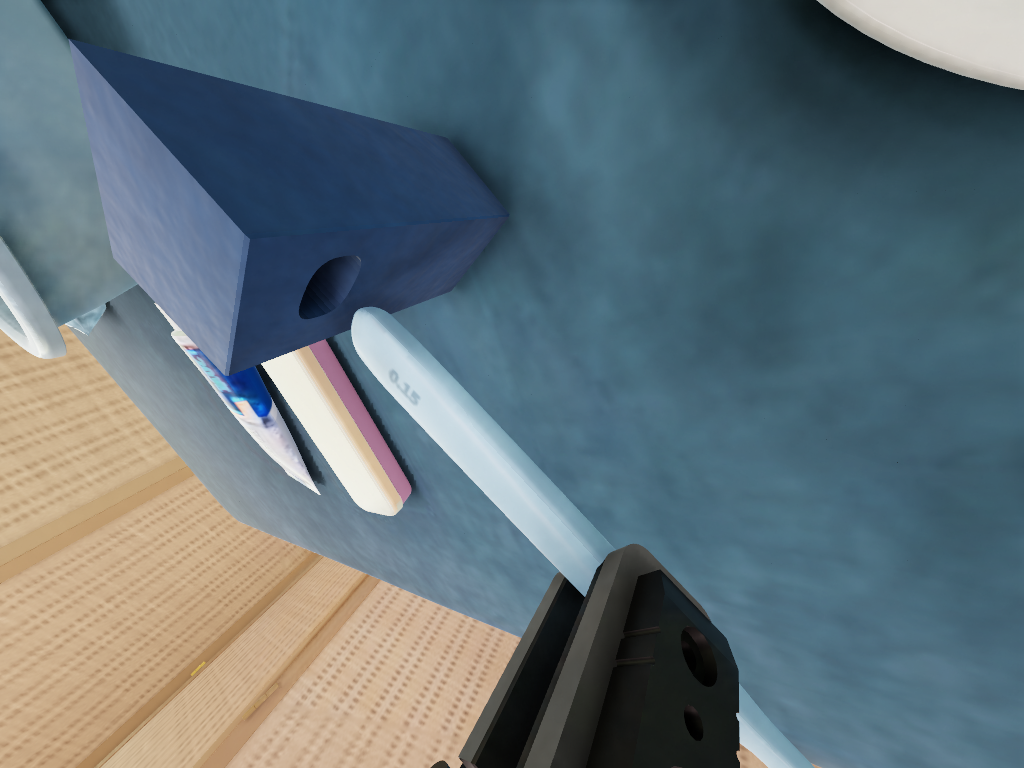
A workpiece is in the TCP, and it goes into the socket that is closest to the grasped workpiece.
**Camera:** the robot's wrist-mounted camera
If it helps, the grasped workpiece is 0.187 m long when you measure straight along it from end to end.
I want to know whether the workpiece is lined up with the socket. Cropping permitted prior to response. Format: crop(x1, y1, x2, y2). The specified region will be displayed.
crop(200, 170, 510, 480)
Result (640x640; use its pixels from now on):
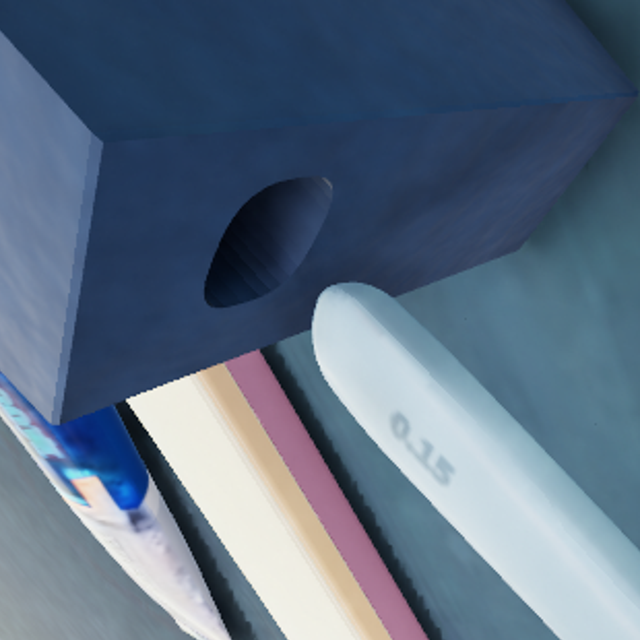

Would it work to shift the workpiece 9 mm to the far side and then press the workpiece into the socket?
No. That move goes the wrong way. Tilt the workpiece's rear end 13° to the far side, pivoting on its leading end. Shift the workpiece 9 mm to the near side. Then slide it straight in.

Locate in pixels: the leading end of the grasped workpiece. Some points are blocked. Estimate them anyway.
(323, 300)

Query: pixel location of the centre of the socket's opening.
(268, 245)

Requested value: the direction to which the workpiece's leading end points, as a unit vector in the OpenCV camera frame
[-0.69, -0.71, 0.14]

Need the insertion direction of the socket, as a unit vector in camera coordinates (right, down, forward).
[-0.65, -0.76, -0.07]

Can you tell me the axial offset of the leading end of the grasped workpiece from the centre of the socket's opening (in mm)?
4 mm

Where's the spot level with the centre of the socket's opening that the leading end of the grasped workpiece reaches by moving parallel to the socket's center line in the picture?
(298, 272)

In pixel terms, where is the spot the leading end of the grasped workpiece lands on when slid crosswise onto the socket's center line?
(297, 277)
